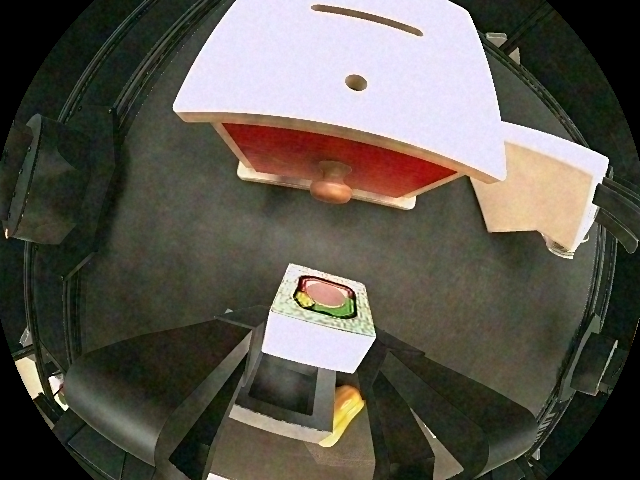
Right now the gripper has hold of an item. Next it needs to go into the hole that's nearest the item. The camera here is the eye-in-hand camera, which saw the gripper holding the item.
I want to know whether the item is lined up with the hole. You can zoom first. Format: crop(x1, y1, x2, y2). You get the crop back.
crop(130, 220, 390, 480)
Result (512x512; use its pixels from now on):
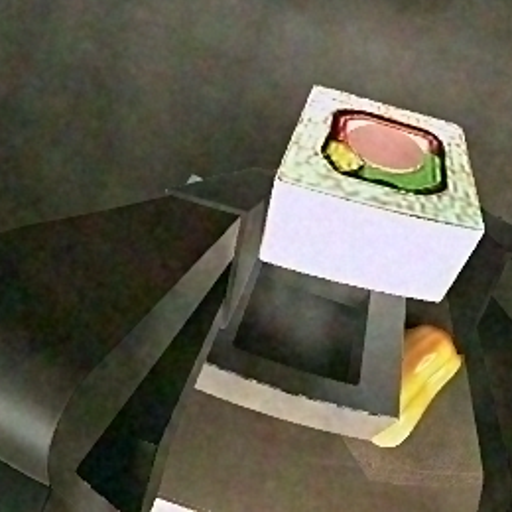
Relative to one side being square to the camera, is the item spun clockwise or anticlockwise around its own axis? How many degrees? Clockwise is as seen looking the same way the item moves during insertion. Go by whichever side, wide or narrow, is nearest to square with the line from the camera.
anticlockwise, 9°
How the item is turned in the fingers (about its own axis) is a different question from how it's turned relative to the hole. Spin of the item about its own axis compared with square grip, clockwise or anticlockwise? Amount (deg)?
clockwise, 2°
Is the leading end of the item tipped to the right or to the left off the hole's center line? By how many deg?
right, 6°
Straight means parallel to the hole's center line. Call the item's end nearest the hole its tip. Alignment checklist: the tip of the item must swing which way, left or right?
left
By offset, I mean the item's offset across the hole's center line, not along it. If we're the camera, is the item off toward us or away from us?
toward us
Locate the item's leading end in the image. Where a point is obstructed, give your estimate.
[358, 223]
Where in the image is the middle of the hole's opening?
[308, 317]
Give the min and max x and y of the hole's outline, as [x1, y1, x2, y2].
[231, 252, 371, 386]
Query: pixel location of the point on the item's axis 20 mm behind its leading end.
[385, 154]
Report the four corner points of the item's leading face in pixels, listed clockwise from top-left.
[296, 154], [431, 191], [440, 304], [256, 261]
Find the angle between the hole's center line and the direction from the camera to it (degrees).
34°
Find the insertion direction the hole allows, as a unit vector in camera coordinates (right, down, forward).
[-0.38, 0.86, 0.34]
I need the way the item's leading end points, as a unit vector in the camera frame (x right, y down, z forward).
[-0.28, 0.90, 0.33]
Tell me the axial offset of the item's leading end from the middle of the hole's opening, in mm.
56.3 mm
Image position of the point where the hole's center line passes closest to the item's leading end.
[376, 203]
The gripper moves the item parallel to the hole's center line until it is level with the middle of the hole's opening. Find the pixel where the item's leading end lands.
[291, 335]
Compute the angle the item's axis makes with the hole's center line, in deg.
6°
